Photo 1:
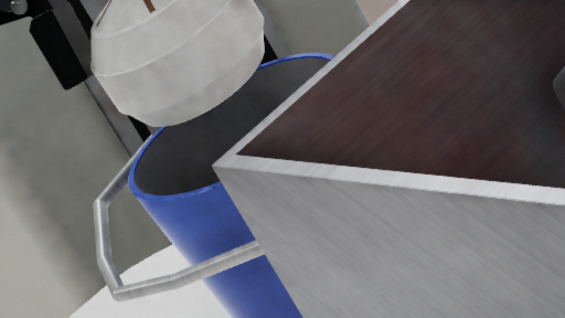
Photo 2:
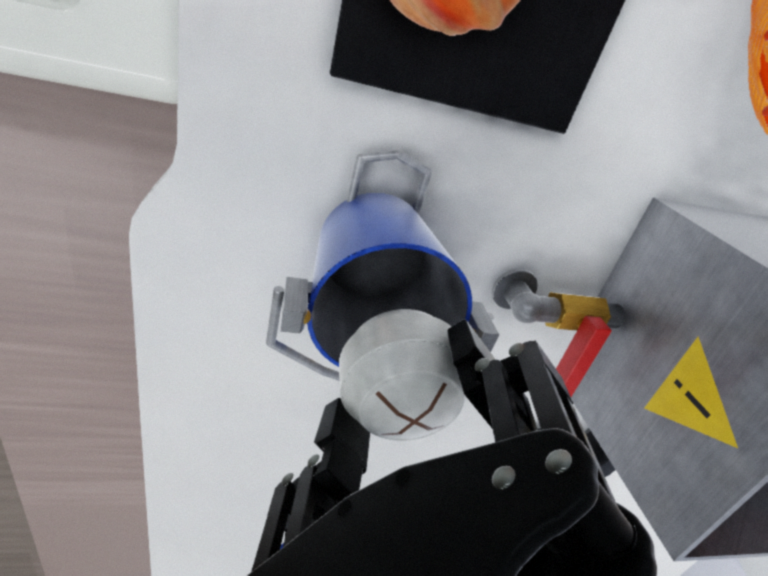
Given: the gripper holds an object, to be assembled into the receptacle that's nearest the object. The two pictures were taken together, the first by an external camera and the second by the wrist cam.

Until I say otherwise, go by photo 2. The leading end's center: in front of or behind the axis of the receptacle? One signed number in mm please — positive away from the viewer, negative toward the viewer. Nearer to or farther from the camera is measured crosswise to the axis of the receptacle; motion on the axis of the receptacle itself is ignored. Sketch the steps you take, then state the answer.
Photo 2: leading end at [398, 346], receptacle at [391, 317]
Photo 1: leading end at [205, 85], receptacle at [235, 123]
Let g be the gap along the axis, d the offset away from photo 2's camera, and s the offset to the right in photo 2
s ≈ 0.0 mm
In photo 2 it looks 11.1 mm out along the axis: 0.63 g + 0.78 d = 11.1
In photo 1 it looks 12.6 mm out along the axis: 0.93 g - 0.28 d - 0.23 s = 12.6
Solving: g = 14.3 mm, d = 2.6 mm
=> 2.6
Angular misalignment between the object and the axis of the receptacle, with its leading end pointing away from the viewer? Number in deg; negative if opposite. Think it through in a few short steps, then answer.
If it were straight, the object would be seen about 43° from end-on
It's seen about 44° from end-on
Its tail end leans 44 - 43 = 1° away from the viewer, so its leading end points toward the viewer
=> -1
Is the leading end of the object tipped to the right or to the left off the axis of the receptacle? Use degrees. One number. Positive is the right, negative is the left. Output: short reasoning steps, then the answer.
Leading end at [398, 346]
30 mm back along its center line: [412, 411]
If it were straight, that would be at [414, 409]
The difference has a component of 2.6 px to the left
At about 3.14 px/mm, that's 2.6 / 3.14 = 0.8 mm
Its tail end leans asin(0.8 / 30) = 2° that way, so its leading end points to the right
=> 2
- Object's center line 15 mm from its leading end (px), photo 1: [175, 40]
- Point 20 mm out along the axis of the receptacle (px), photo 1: [199, 62]
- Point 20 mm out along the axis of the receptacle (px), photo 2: [399, 351]
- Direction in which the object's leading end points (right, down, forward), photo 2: [-0.12, -0.59, 0.80]
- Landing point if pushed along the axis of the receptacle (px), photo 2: [392, 322]
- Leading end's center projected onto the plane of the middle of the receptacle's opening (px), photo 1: [231, 129]
